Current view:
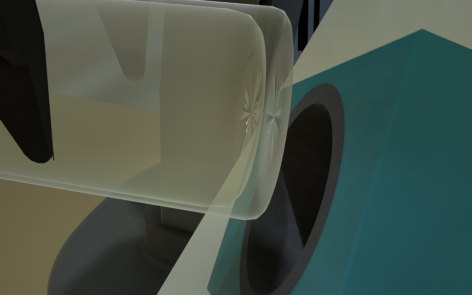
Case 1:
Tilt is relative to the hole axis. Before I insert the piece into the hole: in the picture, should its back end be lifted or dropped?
Lifted

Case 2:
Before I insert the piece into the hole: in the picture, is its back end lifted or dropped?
Dropped

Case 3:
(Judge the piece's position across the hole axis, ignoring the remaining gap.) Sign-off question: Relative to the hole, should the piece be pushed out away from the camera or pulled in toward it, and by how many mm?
Out away from the camera, 10.9 mm

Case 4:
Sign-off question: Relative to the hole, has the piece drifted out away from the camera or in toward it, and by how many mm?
In toward the camera, 10.9 mm

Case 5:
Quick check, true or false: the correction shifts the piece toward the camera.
False

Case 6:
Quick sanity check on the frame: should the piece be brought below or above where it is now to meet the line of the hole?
Below

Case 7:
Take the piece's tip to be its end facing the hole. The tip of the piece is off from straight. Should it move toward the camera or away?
away

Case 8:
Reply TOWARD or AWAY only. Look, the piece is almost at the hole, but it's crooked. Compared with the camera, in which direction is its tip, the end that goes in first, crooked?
TOWARD

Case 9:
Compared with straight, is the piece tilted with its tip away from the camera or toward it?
It's tilted with its tip toward the camera.
